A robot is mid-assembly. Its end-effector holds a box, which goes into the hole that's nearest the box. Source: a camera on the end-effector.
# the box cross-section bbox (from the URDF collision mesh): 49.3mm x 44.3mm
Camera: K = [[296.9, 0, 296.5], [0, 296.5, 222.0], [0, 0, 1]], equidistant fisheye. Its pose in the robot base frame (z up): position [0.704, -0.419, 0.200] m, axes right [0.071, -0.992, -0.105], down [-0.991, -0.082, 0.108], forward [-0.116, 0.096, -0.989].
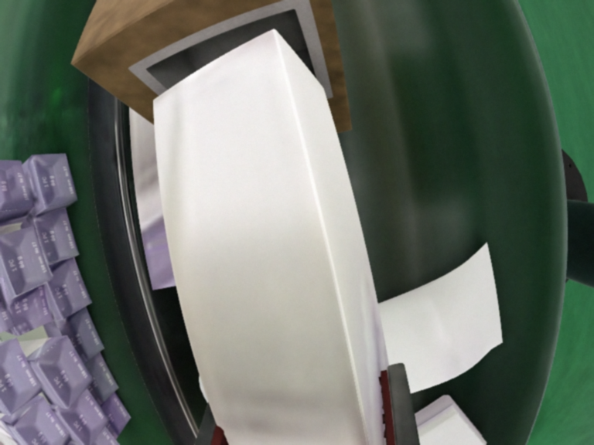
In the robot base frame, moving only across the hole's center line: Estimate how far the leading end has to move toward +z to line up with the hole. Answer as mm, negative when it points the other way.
-0.2
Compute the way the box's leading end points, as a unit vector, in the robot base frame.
[0.94, 0.30, -0.18]
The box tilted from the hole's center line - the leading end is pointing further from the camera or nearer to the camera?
Nearer
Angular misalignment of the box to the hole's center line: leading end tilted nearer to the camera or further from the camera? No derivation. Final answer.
Nearer
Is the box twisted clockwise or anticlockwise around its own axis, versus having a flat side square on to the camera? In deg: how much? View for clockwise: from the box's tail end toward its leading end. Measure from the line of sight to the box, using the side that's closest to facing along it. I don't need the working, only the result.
28° anticlockwise
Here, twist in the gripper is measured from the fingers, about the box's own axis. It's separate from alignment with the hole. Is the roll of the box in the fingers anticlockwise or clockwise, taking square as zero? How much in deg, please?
9° anticlockwise
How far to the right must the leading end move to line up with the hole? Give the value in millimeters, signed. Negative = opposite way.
0.0
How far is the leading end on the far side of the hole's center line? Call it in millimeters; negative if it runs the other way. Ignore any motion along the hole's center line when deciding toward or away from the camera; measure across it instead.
-0.2
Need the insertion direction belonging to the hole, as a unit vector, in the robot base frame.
[0.91, 0.27, -0.31]
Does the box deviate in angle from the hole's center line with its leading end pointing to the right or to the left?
Left
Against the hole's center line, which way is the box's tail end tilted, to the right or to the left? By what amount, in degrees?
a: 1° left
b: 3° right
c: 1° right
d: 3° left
b
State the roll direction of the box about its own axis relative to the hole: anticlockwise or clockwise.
Anticlockwise
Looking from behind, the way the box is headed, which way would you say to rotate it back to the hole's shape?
Clockwise.
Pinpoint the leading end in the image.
(243, 90)
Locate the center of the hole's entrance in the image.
(241, 79)
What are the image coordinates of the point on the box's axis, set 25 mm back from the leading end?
(254, 151)
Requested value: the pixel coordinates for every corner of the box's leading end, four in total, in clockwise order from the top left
(152, 100), (274, 28), (324, 89), (225, 131)
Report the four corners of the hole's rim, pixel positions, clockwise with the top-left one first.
(145, 69), (294, 8), (321, 94), (209, 129)
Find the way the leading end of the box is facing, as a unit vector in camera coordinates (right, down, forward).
[-0.22, -0.97, 0.10]
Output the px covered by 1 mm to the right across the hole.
2.6
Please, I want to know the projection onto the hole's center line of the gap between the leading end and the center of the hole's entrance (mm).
6.3
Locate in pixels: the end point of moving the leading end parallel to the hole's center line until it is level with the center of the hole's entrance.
(241, 78)
